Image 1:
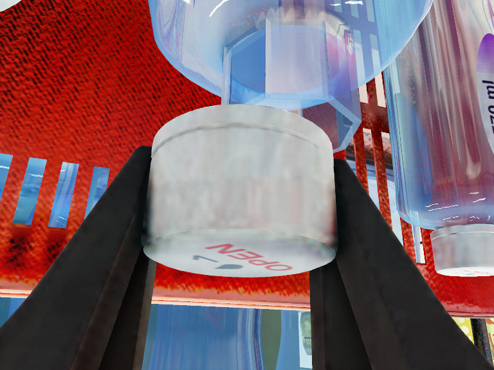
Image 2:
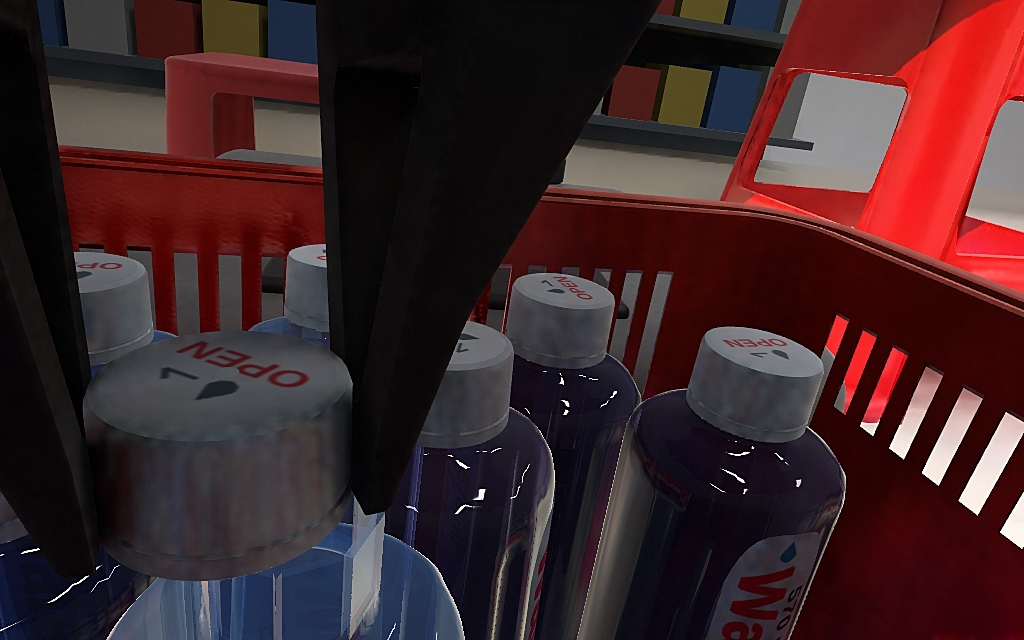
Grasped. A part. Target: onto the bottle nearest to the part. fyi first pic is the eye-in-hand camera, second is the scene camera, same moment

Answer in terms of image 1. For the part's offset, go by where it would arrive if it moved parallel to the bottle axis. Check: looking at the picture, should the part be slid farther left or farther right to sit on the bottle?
Farther right
